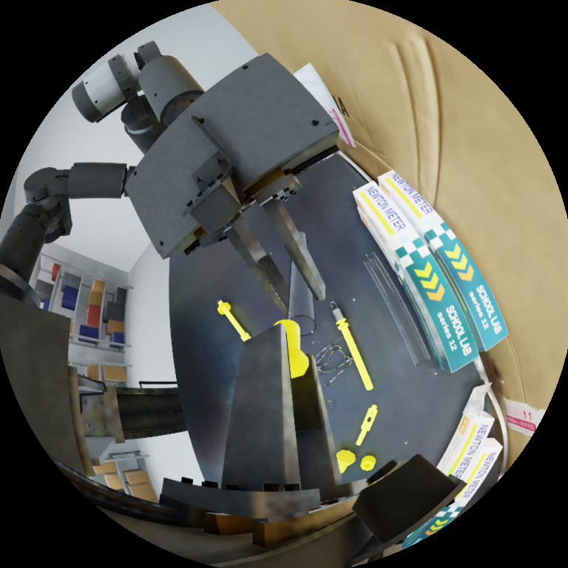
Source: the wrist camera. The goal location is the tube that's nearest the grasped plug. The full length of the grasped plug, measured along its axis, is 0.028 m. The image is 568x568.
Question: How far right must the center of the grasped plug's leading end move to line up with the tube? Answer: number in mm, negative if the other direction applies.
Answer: 9
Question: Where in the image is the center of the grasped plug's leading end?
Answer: [286, 328]
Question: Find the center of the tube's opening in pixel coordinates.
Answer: [301, 326]
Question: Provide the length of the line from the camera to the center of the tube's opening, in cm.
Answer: 12.4 cm
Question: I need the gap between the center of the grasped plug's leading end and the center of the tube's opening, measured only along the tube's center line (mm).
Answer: 1
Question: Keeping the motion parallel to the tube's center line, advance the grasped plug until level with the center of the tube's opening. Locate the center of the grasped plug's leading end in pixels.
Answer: [286, 326]
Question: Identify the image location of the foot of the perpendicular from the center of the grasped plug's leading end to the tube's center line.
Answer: [301, 328]
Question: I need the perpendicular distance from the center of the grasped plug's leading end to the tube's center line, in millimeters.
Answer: 9
